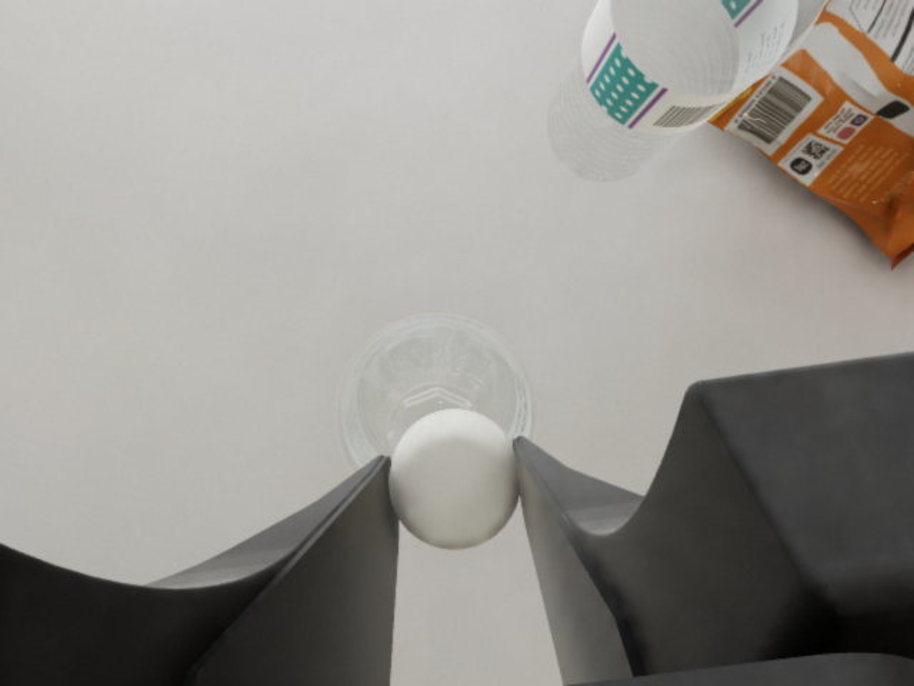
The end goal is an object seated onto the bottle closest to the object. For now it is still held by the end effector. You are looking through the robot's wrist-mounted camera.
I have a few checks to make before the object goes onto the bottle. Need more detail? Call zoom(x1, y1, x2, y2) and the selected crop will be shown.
zoom(310, 360, 530, 580)
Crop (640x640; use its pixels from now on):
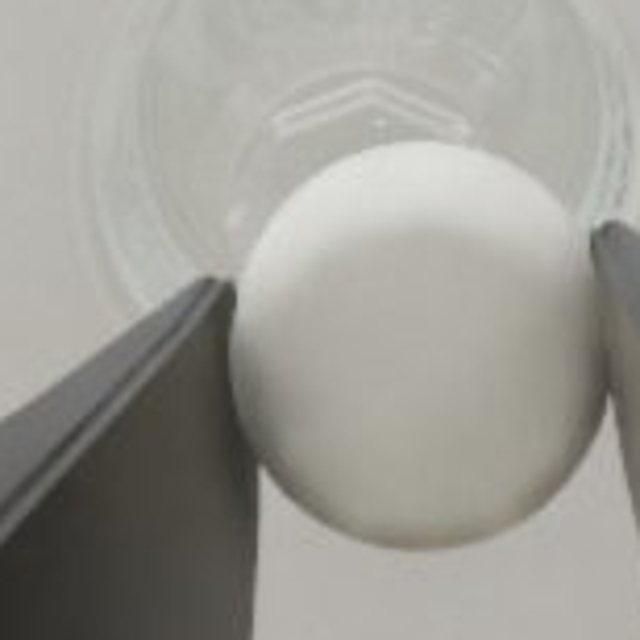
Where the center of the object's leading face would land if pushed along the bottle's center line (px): (420, 299)
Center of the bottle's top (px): (368, 228)
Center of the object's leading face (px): (422, 322)
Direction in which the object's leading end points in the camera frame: [0.02, -0.10, 0.99]
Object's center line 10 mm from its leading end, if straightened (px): (426, 353)
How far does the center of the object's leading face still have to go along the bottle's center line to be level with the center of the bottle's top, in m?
Hard to tell when looking along the axis: probably 0.000 to 0.011 m. A side view would settle it.
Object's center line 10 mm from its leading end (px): (420, 364)
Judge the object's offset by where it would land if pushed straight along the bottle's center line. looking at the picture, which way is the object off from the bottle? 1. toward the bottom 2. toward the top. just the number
1
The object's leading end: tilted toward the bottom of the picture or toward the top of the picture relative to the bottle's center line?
Up
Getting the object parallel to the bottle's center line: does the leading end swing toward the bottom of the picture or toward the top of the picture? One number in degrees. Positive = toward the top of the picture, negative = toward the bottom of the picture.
-5
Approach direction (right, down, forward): [-0.03, -0.02, 1.00]
